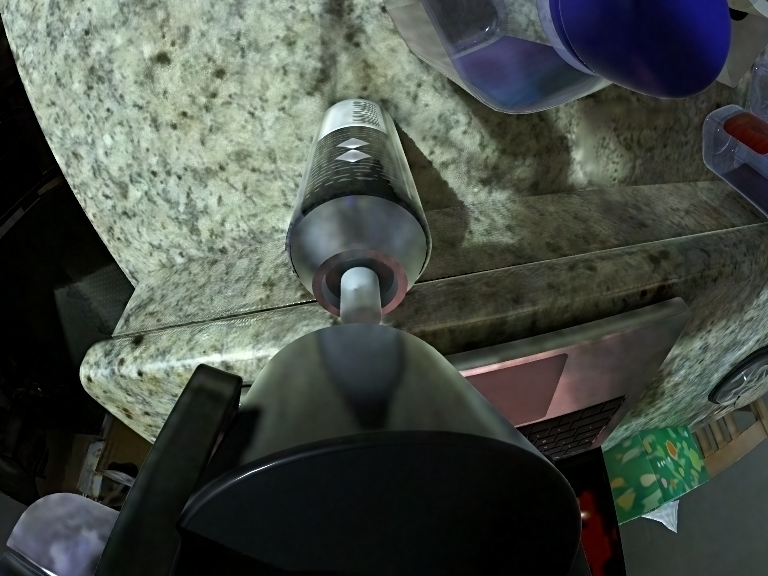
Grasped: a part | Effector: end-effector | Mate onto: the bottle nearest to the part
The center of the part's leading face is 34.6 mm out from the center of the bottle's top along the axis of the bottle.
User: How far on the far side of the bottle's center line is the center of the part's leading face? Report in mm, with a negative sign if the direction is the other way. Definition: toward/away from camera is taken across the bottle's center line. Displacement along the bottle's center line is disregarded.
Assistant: 0
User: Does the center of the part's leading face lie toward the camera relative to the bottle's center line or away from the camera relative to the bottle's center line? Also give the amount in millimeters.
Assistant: 0 mm
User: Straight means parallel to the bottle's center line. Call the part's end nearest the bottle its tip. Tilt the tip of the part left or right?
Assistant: Right
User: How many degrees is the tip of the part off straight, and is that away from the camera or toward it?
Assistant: 37°, away from the camera
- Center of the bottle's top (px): [361, 321]
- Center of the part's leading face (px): [358, 434]
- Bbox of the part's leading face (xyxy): [245, 322, 467, 517]
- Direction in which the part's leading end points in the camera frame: [-0.13, -0.10, 0.99]
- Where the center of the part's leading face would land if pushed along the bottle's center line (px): [354, 320]
